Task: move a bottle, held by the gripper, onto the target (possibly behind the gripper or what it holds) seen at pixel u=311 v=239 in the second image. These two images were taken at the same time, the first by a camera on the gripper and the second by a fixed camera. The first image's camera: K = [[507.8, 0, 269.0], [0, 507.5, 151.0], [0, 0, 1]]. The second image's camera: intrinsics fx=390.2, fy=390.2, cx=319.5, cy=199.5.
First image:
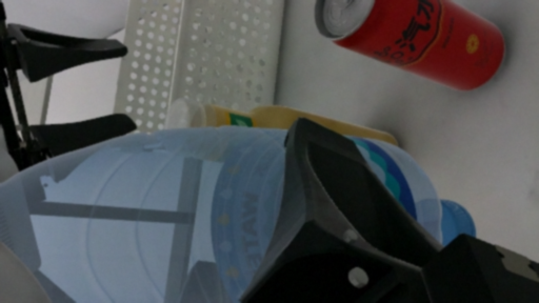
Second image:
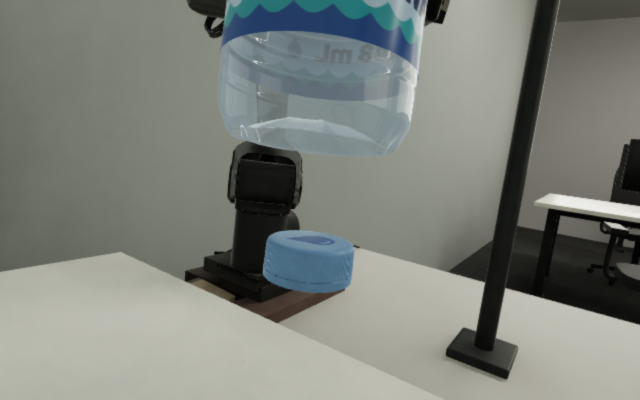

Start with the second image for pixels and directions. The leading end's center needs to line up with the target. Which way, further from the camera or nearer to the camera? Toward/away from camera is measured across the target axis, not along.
Further
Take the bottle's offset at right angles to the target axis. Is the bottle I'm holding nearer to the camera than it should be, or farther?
It's nearer than it should be.
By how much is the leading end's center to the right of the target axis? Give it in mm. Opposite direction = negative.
-3.9
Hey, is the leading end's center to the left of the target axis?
Yes
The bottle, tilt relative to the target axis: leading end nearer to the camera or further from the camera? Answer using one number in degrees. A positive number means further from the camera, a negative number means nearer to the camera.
-7.7
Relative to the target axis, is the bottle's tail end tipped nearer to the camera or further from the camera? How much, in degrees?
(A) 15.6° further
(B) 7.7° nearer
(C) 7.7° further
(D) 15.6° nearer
C
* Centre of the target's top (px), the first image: (426, 232)
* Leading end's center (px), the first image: (381, 219)
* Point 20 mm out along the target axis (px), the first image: (397, 229)
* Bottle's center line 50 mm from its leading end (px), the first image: (290, 226)
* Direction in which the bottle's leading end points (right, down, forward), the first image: [0.77, 0.04, 0.64]
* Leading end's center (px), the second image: (310, 144)
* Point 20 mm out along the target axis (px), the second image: (317, 183)
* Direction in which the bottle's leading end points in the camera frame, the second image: [-0.12, 0.99, 0.01]
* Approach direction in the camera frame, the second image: [-0.12, 0.98, 0.14]
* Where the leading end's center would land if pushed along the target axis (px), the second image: (300, 239)
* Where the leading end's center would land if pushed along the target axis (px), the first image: (431, 224)
